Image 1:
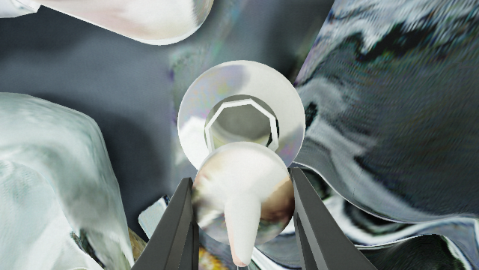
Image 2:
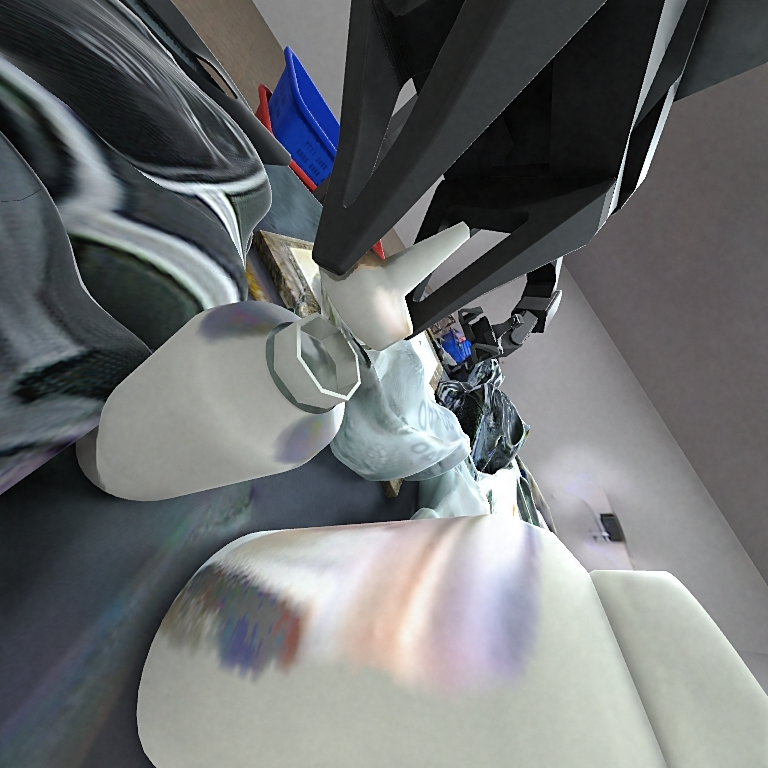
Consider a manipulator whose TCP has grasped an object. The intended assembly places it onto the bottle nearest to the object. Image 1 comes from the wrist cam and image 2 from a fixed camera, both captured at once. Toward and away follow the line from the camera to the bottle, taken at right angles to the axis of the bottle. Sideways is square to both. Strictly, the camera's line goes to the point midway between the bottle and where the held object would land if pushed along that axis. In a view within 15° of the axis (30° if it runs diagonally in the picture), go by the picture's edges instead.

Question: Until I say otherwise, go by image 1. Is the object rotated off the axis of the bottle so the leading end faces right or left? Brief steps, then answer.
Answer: Leading end at [242, 185]
30 mm back along its center line: [242, 233]
If it were straight, that would be at [244, 222]
The difference has a component of 3.0 px left
At about 3.41 px/mm, that's 3.0 / 3.41 = 0.9 mm
Its tail end leans asin(0.9 / 30) = 2° that way, so its leading end points right
So: right
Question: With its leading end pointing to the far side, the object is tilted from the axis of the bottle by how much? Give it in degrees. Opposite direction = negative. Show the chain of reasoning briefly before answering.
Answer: If it were straight, the object would be seen about 21° from end-on
It's seen about 28° from end-on
Its tail end leans 28 - 21 = 7° to the far side, so its leading end points to the near side
So: -7
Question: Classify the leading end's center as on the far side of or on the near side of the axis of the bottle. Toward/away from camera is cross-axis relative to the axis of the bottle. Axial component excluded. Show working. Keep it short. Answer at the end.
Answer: Image 1: leading end at [242, 185], bottle at [242, 137]
Image 2: leading end at [355, 305], bottle at [332, 355]
Let g be the gap along the axis, d the offset away from image 1's camera, and s the offset to the right in image 1
s ≈ -0.7 mm
In image 1 it looks 18.8 mm out along the axis: 0.2 g + 0.98 d + 0.01 s = 18.8
In image 2 it looks 15.3 mm out along the axis: 0.82 g + 0.39 d - 0.42 s = 15.3
Solving: g = 10.2 mm, d = 17.1 mm
So: far side
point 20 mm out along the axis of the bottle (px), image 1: [242, 148]
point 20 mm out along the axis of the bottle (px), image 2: [382, 330]
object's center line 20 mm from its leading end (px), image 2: [404, 271]
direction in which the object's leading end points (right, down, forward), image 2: [-0.83, 0.41, 0.37]
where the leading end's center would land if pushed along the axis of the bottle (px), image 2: [333, 318]
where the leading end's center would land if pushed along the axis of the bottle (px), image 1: [242, 176]
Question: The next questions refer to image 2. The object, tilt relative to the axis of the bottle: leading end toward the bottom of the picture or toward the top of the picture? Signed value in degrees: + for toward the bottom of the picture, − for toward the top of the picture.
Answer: +3
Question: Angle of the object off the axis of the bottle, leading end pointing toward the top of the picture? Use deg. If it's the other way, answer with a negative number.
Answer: -3
